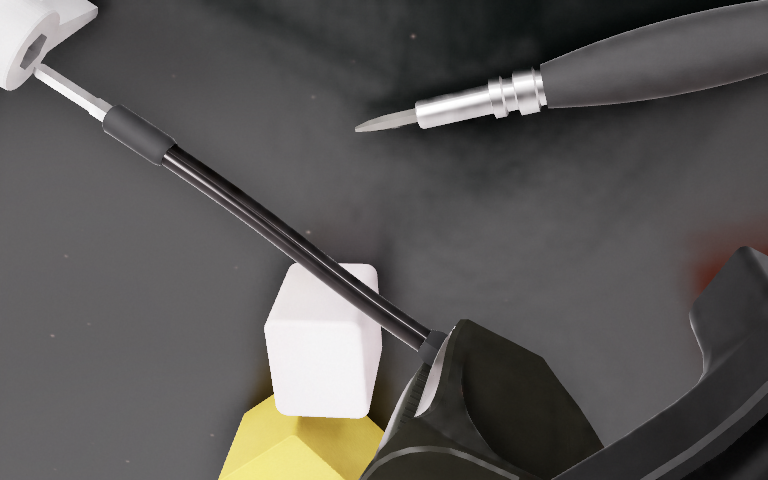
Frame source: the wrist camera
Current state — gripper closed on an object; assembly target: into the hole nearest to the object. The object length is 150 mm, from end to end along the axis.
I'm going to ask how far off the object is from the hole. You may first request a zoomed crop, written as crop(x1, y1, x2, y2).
crop(0, 0, 210, 210)
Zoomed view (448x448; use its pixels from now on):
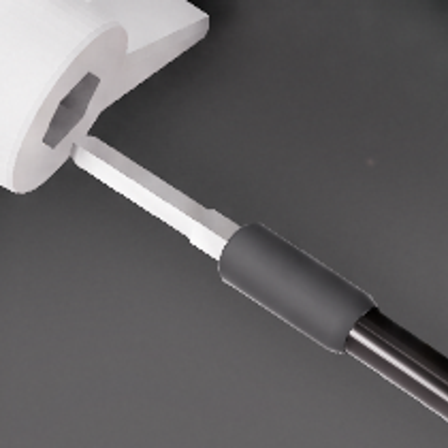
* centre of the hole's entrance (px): (71, 110)
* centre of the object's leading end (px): (78, 145)
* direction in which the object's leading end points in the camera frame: [-0.83, -0.55, 0.06]
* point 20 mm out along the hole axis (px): (242, 217)
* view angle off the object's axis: 62.2°
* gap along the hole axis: 2.3 mm
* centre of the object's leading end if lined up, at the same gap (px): (91, 122)
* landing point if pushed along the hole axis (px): (58, 133)

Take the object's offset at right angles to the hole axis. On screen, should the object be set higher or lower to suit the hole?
higher

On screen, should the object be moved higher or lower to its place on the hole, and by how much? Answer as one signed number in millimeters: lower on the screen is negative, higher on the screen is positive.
+2.7 mm

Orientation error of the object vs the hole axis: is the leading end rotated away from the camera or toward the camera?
away
